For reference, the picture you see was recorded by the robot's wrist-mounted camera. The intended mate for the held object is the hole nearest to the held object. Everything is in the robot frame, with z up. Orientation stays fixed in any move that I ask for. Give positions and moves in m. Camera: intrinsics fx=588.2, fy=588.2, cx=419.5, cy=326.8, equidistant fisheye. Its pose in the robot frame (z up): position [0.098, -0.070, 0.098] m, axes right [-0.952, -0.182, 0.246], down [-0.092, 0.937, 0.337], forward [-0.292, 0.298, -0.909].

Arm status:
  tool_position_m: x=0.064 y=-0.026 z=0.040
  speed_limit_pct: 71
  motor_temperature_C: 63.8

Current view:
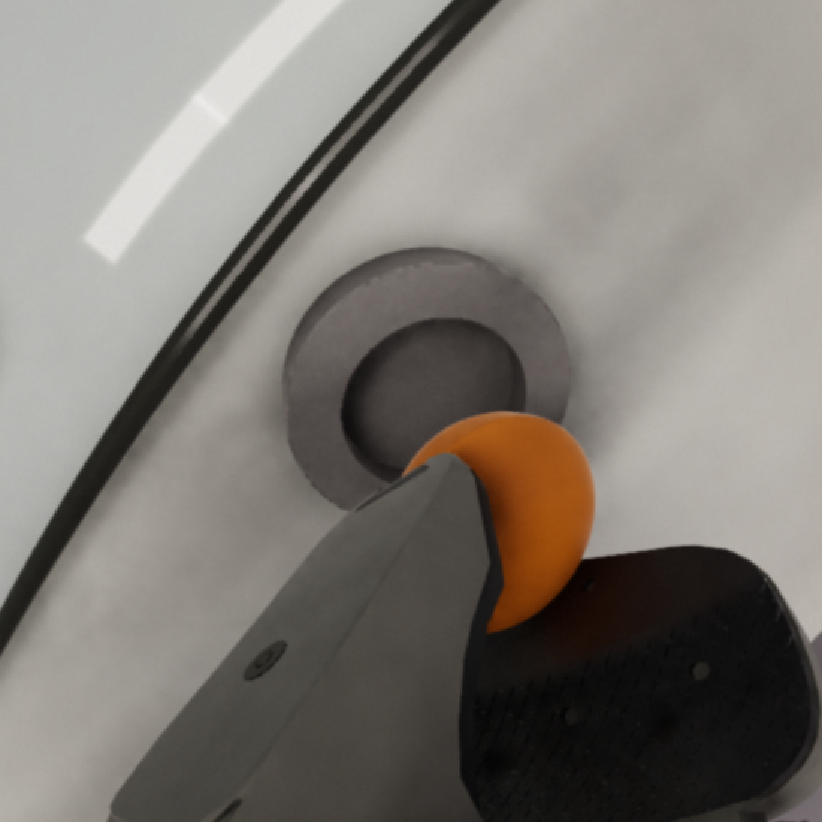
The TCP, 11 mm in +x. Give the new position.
x=0.075 y=-0.026 z=0.040
